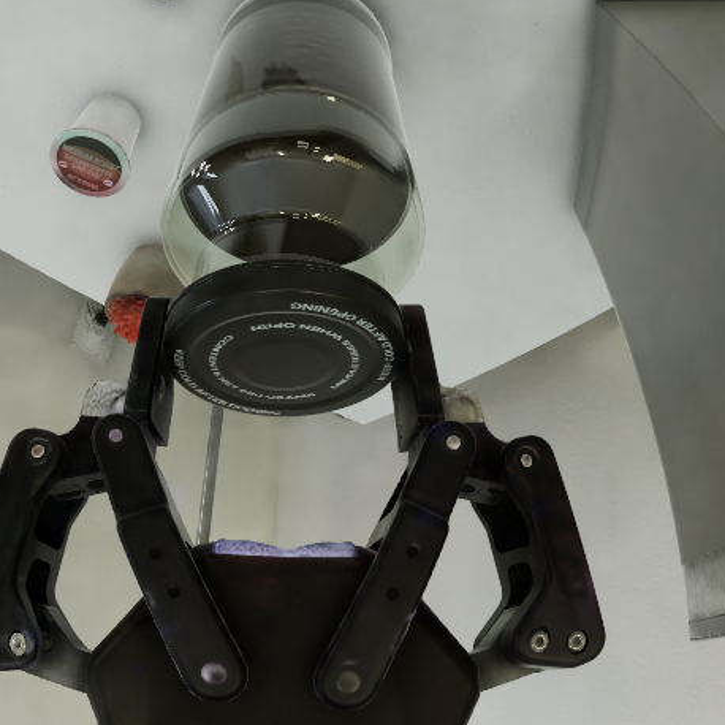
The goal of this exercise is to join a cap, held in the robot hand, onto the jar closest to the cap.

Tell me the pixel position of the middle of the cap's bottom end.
[284, 337]

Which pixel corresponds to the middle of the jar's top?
[286, 321]

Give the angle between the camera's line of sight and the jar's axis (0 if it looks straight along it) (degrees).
55°

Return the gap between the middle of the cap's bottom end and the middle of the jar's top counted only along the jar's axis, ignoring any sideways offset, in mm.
9 mm

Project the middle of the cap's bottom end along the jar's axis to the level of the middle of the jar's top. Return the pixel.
[285, 311]

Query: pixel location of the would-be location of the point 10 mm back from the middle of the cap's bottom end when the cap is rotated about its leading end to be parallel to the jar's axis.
[282, 368]

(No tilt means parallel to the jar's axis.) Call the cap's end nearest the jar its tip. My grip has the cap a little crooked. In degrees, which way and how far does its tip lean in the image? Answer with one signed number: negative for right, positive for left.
3°

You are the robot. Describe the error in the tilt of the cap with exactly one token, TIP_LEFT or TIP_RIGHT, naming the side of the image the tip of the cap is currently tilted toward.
TIP_LEFT

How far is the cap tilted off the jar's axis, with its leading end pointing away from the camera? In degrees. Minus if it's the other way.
0

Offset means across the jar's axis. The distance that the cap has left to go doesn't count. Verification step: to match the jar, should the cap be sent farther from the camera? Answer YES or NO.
YES
